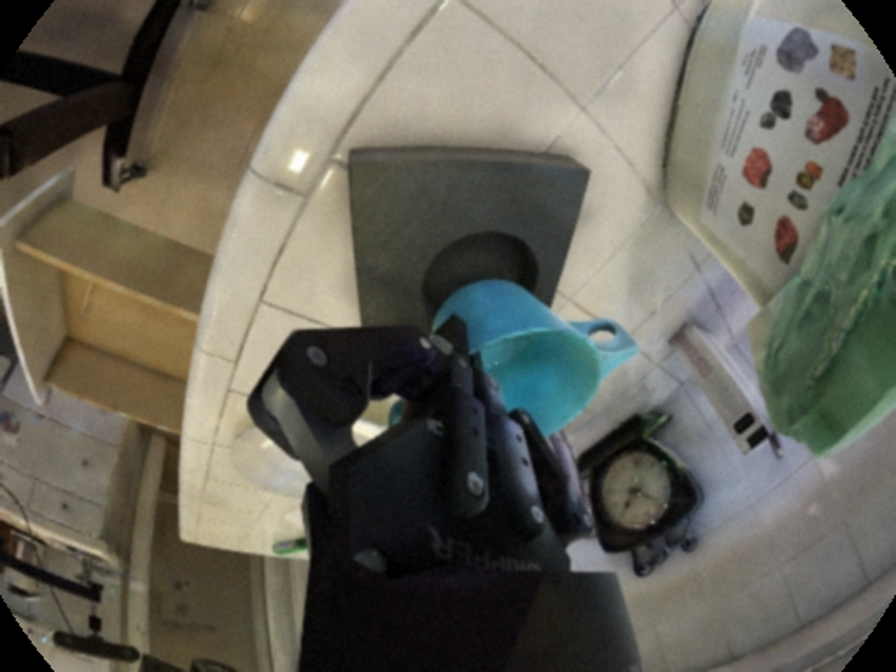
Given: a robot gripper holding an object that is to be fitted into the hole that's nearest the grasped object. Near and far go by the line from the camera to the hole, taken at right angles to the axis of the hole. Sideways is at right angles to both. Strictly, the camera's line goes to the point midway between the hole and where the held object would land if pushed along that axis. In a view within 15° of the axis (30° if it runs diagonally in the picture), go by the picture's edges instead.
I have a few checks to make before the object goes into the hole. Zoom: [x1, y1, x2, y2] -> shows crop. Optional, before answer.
[300, 160, 610, 470]
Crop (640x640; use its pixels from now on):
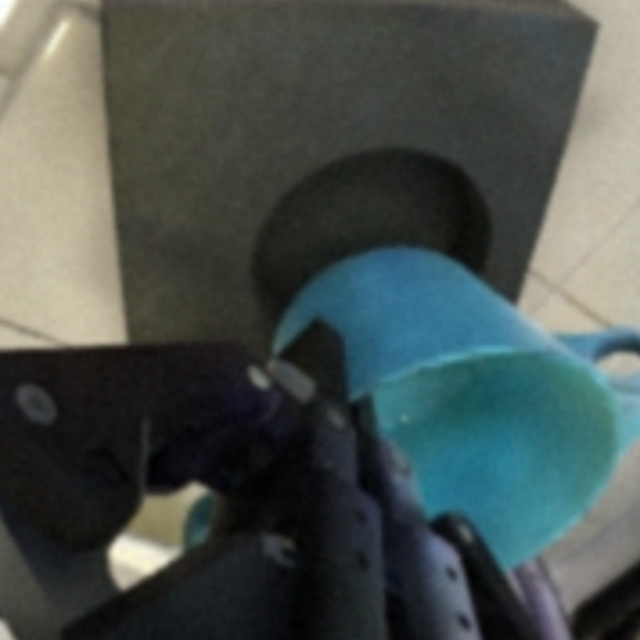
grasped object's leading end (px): (381, 336)
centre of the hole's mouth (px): (375, 260)
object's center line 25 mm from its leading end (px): (403, 391)
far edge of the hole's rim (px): (409, 339)
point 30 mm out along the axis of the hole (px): (405, 324)
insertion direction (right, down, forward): [-0.21, -0.69, 0.69]
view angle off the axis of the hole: 41 deg
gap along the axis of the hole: 14.4 mm
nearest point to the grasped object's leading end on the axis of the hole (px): (389, 289)
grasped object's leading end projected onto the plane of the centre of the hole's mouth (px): (368, 306)
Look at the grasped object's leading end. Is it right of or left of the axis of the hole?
left
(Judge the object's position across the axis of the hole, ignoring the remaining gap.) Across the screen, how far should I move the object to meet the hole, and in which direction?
8.0 mm to the right
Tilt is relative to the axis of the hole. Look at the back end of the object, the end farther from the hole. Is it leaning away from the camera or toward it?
Toward it
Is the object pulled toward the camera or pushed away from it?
pushed
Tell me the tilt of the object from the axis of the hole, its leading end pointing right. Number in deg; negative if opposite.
0
